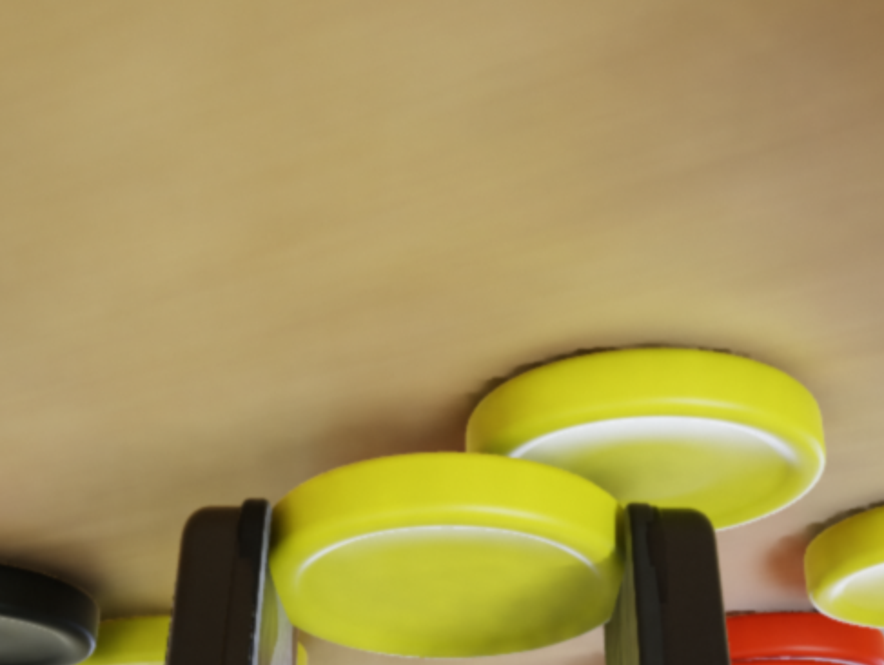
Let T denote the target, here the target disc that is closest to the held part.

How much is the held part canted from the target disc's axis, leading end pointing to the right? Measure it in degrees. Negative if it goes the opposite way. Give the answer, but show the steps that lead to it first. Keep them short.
Leading end at [449, 534]
10 mm back along its center line: [448, 645]
If it were straight, that would be at [448, 649]
The difference has a component of 0.5 px to the right
At about 12.1 px/mm, that's 0.5 / 12.1 = 0.0 mm
Its back end leans asin(0.0 / 10) = 0° that way
Final answer: 0
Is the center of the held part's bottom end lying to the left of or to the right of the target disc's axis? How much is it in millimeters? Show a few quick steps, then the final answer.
Leading end at [449, 534], target disc at [645, 482]
Gap along the axis ≈ 4.7 mm
Pushed straight on, it lands at [450, 483]
Its miss has a component of 194.8 px to the left
Scale that way ≈ 11.33 px/mm
Offset = 194.8 / 11.33 = 17.2 mm
Final answer: Left, 17.2 mm
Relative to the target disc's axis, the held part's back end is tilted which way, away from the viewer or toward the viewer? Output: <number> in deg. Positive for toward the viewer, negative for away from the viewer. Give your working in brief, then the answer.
Leading end at [449, 534]
10 mm back along its center line: [448, 645]
If it were straight, that would be at [448, 649]
The difference has a component of 2.9 px toward the viewer
At about 3.4 px/mm, that's 2.9 / 3.4 = 0.9 mm
Its back end leans asin(0.9 / 10) = 5° that way, so its leading end points away from the viewer
Final answer: 5
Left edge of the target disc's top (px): [465, 486]
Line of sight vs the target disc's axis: 68°
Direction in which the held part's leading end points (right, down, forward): [-0.02, -0.83, 0.56]
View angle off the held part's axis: 65°
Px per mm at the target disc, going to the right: 11.3
